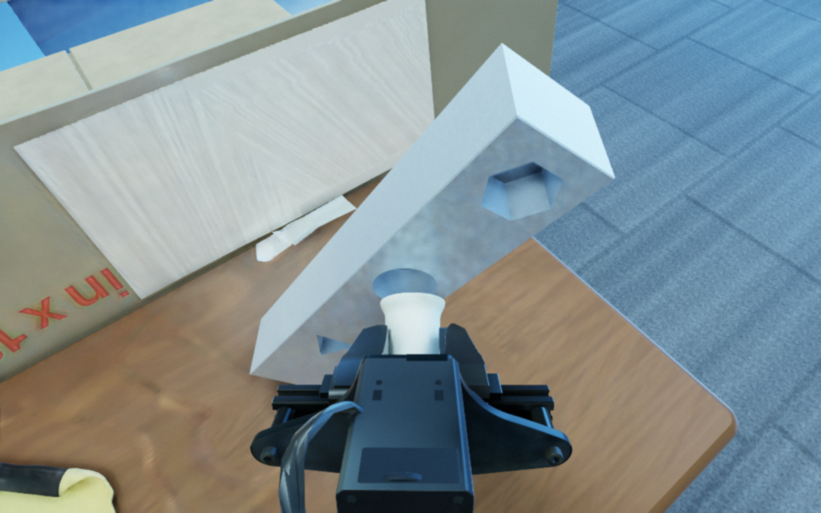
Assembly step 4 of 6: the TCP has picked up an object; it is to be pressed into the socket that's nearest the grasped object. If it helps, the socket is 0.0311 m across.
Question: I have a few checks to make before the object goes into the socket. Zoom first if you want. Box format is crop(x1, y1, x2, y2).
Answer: crop(340, 240, 470, 370)
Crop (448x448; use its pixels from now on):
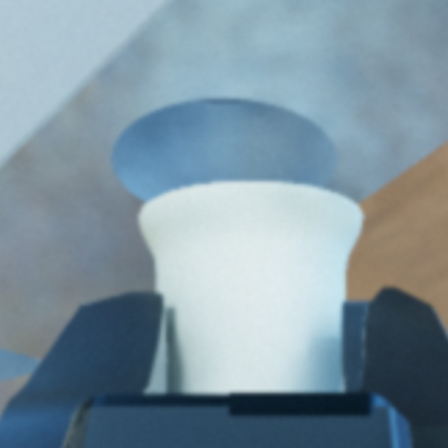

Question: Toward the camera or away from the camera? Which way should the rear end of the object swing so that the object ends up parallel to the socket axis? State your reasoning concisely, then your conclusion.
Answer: If it were straight, the object would be seen about 59° from end-on
It's seen about 72° from end-on
Its rear end leans 72 - 59 = 13° away from the camera, so its leading end points toward the camera
Answer: toward

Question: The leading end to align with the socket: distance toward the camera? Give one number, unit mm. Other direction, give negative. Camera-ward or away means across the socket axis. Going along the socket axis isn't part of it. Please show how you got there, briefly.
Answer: Leading end at (250, 216), socket at (224, 162)
Gap along the axis ≈ 9.8 mm
Pushed straight in, it lands at (250, 154)
Its miss has a component of 7.6 px toward the camera
Scale that way ≈ 3.89 px/mm
Offset = 7.6 / 3.89 = 2.0 mm
Answer: -2.0
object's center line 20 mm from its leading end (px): (251, 363)
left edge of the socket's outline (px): (111, 161)
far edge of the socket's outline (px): (224, 219)
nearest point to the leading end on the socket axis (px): (223, 223)
